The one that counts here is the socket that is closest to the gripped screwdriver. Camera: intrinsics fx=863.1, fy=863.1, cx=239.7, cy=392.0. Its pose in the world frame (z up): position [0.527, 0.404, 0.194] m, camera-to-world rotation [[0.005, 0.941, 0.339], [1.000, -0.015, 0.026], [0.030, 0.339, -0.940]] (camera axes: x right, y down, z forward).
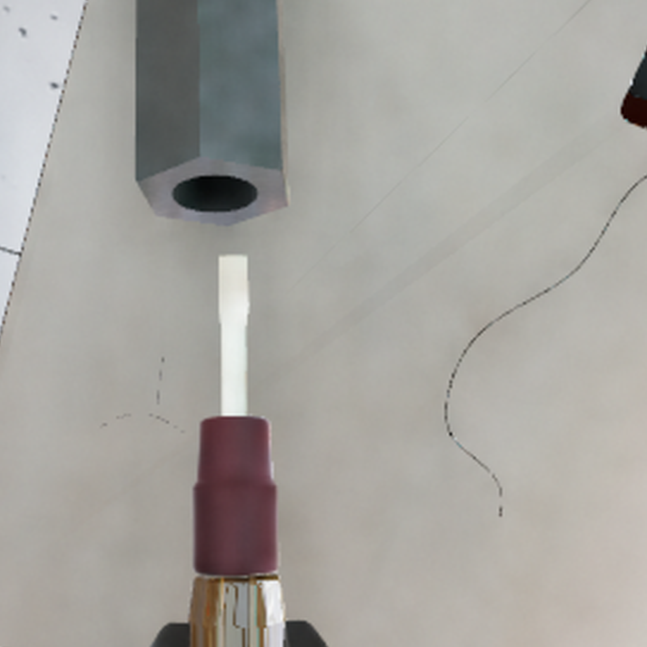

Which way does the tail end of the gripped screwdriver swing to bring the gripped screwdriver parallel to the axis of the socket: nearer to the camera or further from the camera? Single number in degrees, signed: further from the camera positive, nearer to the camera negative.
-5

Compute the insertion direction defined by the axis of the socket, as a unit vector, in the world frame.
[-0.85, 0.00, -0.53]

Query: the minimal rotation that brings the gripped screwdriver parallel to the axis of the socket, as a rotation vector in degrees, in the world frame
[0, -5, 0]

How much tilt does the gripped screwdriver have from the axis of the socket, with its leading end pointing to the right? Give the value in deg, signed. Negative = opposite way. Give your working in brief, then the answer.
Leading end at (232, 256)
50 mm back along its center line: (236, 637)
If it were straight, that would be at (240, 640)
The difference has a component of 3.3 px to the left
At about 7.98 px/mm, that's 3.3 / 7.98 = 0.4 mm
Its tail end leans asin(0.4 / 50) = 0° that way
Answer: 0

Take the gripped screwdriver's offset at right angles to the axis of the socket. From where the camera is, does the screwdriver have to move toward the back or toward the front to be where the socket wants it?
back

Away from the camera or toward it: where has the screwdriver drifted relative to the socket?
Toward it
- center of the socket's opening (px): (215, 194)
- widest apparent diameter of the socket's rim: 87 px
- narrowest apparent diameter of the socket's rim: 38 px
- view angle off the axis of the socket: 65°
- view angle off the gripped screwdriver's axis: 73°
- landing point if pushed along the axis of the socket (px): (231, 184)
